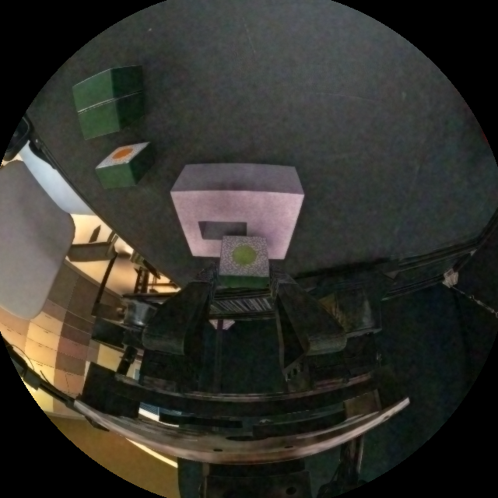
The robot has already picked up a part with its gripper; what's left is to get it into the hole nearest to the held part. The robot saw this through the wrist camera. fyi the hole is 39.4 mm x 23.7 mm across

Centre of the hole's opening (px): [223, 231]
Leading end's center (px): [244, 243]
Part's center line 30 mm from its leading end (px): [243, 273]
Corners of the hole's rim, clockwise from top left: [197, 220], [247, 222], [246, 240], [202, 239]
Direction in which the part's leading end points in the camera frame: [0.01, -0.81, 0.58]
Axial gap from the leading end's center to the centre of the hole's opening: 1.4 mm
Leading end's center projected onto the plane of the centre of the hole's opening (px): [244, 241]
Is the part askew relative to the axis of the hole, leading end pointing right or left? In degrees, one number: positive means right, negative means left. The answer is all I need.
-1
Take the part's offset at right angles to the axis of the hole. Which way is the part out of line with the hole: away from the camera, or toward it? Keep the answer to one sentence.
It is out of line away from the camera.
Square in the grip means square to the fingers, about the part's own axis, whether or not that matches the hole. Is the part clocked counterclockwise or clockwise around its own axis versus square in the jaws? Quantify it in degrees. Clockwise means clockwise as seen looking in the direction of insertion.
Counterclockwise, 2°
